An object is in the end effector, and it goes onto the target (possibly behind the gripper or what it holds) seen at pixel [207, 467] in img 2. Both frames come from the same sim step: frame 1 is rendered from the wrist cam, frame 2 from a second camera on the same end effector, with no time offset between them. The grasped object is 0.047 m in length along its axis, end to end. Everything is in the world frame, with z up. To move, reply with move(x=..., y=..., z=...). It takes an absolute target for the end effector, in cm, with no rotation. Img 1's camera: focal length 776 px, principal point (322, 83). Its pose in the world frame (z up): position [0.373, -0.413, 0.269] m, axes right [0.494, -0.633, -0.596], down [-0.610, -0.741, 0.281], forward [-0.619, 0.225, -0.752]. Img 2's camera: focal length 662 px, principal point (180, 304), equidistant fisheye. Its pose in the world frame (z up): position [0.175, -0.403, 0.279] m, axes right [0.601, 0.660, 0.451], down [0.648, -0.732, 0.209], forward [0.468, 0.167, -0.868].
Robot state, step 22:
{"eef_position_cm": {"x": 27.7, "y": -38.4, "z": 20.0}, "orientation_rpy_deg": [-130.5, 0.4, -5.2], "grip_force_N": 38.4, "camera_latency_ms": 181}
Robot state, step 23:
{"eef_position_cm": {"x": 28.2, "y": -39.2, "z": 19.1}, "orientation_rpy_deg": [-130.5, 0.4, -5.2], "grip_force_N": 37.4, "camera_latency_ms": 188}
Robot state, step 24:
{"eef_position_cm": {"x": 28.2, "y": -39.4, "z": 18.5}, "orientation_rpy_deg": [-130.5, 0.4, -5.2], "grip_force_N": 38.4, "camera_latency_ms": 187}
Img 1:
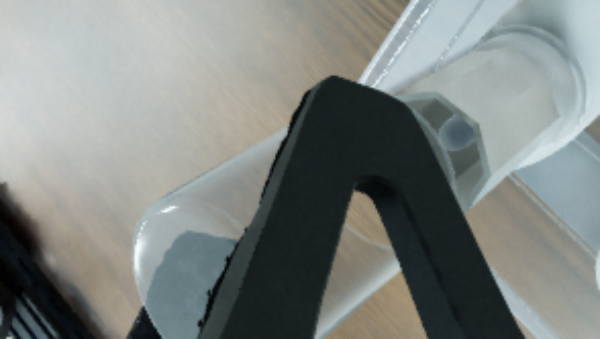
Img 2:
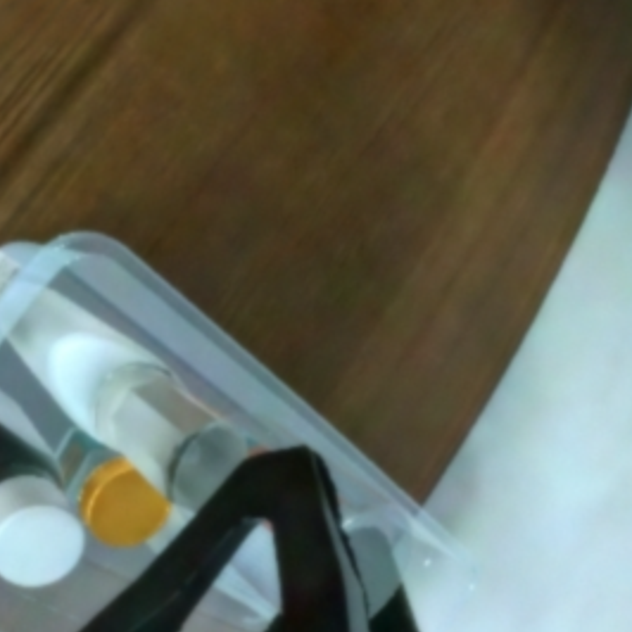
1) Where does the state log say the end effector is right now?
{"x": 28.2, "y": -39.4, "z": 18.5}

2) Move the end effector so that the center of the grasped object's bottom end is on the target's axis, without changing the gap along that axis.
move(x=28.5, y=-39.7, z=18.5)

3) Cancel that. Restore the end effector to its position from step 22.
move(x=27.7, y=-38.4, z=20.0)

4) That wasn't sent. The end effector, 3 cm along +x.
move(x=31.2, y=-39.4, z=18.5)
